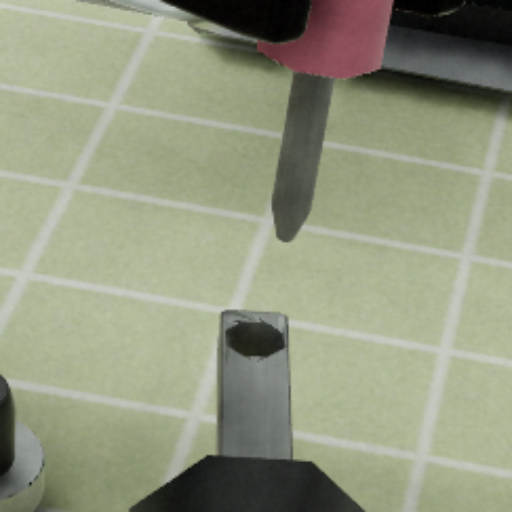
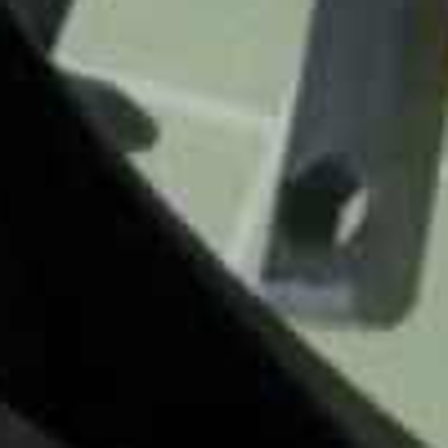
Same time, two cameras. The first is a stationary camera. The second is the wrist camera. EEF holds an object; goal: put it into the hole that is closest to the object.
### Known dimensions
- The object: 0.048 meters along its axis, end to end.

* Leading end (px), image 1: (284, 239)
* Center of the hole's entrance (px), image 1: (254, 339)
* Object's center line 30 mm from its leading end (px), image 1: (323, 21)
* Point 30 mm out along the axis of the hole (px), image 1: (274, 140)
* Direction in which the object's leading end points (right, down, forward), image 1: [-0.19, 0.85, 0.49]
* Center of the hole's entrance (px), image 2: (322, 202)
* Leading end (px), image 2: (150, 135)
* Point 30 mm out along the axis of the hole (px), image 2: (34, 72)
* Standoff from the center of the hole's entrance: 15.8 mm
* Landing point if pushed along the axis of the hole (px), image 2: (294, 199)
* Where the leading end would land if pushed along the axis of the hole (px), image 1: (274, 341)
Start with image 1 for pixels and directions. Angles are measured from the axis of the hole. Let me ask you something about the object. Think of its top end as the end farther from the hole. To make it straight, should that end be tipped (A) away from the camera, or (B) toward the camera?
B
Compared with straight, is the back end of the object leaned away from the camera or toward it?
Away from the camera
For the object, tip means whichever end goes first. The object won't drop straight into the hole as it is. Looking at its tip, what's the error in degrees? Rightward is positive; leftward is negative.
-3.5°
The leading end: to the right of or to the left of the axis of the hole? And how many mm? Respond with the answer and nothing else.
Right, 2.5 mm
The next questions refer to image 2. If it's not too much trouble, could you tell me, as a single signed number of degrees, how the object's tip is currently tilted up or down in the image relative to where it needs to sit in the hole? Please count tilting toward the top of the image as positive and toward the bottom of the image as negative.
+6.2°
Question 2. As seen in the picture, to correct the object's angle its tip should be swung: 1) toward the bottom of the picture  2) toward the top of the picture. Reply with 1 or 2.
1
